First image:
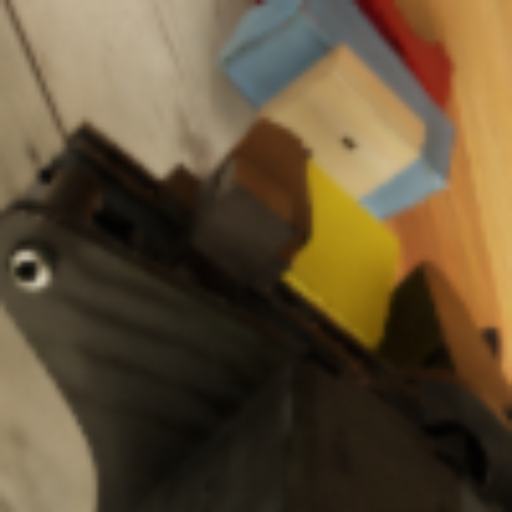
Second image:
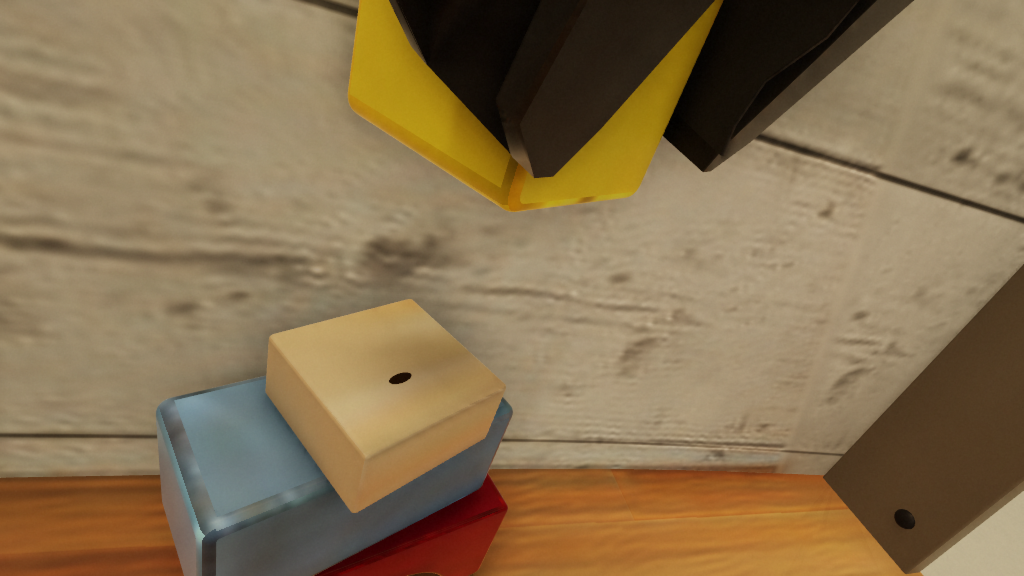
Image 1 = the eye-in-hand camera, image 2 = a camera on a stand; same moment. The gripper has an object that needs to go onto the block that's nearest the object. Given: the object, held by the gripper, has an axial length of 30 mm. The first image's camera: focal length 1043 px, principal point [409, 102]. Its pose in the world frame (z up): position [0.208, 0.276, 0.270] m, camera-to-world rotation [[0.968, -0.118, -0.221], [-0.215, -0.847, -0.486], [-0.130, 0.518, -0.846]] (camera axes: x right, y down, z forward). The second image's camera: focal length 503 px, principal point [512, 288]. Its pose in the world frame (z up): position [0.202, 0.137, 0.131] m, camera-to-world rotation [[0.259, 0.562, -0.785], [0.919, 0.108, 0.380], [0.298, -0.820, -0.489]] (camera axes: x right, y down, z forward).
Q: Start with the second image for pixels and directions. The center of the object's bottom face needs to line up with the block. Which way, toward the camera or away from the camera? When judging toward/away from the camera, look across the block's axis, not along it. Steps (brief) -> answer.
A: The second image: leading end at [496, 158], block at [393, 360]
The first image: leading end at [302, 231], block at [331, 148]
Let g be the gap along the axis, d the offset away from the second image's camera, and s the offset to the right in the second image
s ≈ 7.0 mm
In the second image it looks 28.7 mm out along the axis: 0.76 g + 0.65 d - 0.03 s = 28.7
In the first image it looks -0.1 mm across the axis (right is positive): -0.97 d - 0.25 s = -0.1
Solving: g = 39.5 mm, d = -1.7 mm
Final answer: Away
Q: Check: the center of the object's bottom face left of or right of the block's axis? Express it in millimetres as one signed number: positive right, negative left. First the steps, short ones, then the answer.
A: Leading end at [496, 158], block at [393, 360]
Gap along the axis ≈ 39.6 mm
Pushed straight on, it lands at [431, 376]
Its miss has a component of 40.8 px right
Scale that way ≈ 5.86 px/mm
Offset = 40.8 / 5.86 = 7.0 mm
Final answer: 7.0
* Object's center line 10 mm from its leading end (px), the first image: [290, 264]
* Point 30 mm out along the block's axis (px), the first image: [304, 228]
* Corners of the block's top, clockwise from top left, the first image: [243, 139], [330, 69], [421, 157], [333, 220]
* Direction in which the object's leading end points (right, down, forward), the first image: [0.15, -0.51, 0.85]
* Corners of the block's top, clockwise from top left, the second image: [266, 332], [411, 295], [510, 385], [365, 458]
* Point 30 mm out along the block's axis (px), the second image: [431, 203]
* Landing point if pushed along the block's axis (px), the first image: [339, 124]
